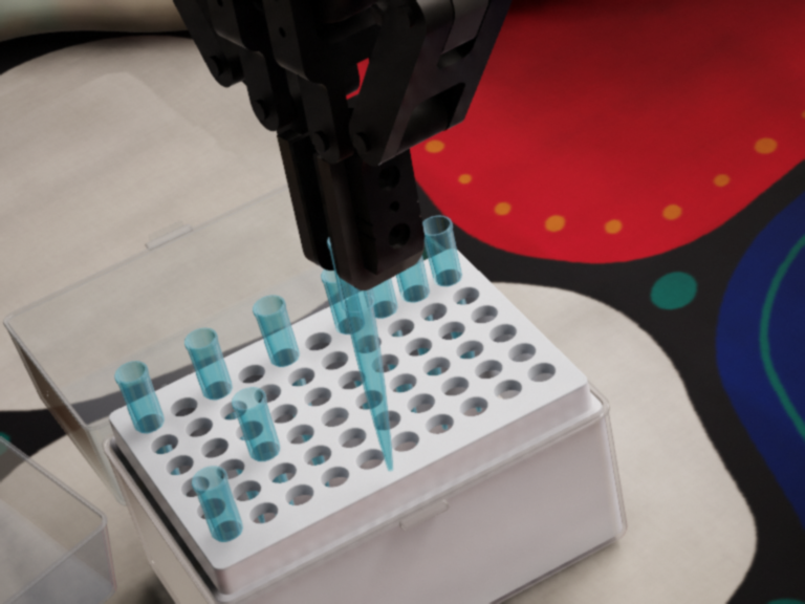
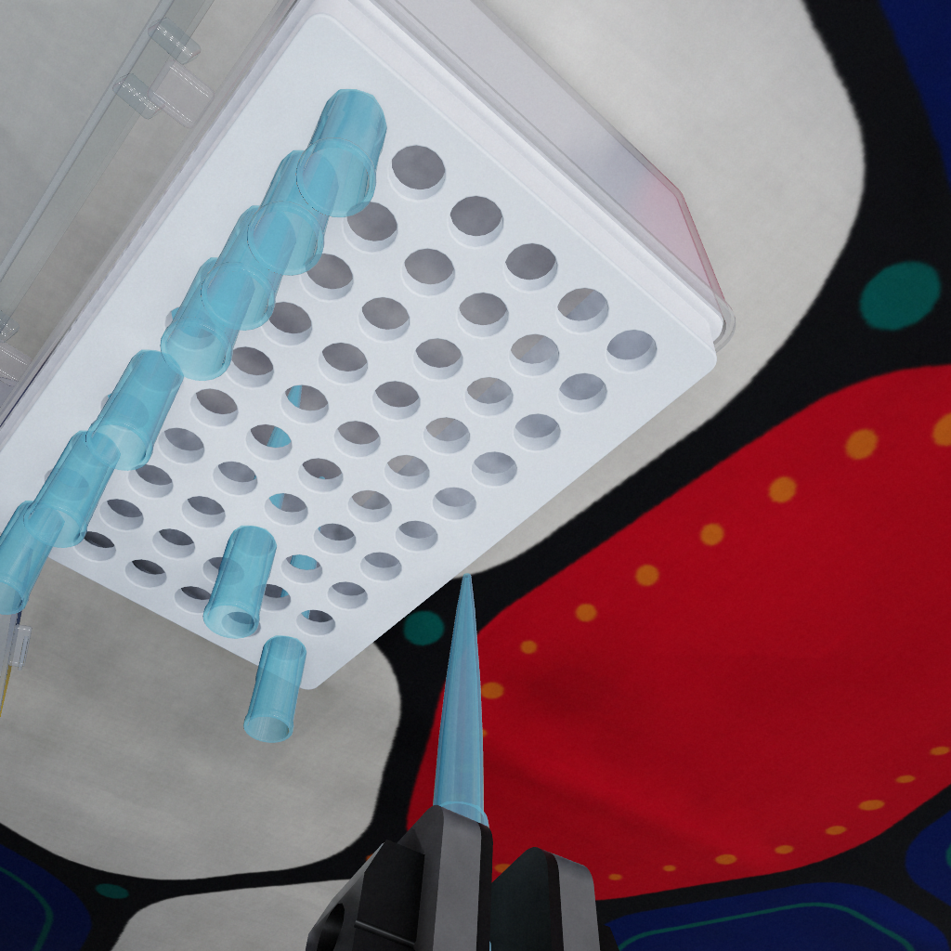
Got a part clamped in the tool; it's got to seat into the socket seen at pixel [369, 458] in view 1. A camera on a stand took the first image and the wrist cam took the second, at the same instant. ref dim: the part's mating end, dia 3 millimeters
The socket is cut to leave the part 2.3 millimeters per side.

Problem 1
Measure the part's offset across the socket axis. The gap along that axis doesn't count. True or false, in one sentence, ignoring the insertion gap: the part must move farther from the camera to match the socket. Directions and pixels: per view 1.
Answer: True, it must move farther from the camera.
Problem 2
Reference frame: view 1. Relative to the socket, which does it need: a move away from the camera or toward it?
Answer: away
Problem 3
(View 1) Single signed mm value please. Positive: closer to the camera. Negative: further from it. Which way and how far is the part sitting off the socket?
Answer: 10.3
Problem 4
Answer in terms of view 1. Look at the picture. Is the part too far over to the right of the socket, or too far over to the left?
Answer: right
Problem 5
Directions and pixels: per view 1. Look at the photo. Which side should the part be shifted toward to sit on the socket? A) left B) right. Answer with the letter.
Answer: A
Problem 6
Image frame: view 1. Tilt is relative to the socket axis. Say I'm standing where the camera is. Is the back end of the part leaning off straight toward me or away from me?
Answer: Away
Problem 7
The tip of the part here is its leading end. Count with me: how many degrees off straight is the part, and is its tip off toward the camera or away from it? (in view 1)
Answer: 4.8 degrees, toward the camera.
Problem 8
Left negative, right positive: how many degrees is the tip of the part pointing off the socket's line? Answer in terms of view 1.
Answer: -3.3°
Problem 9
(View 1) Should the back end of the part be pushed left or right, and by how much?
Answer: Left, 3.3°
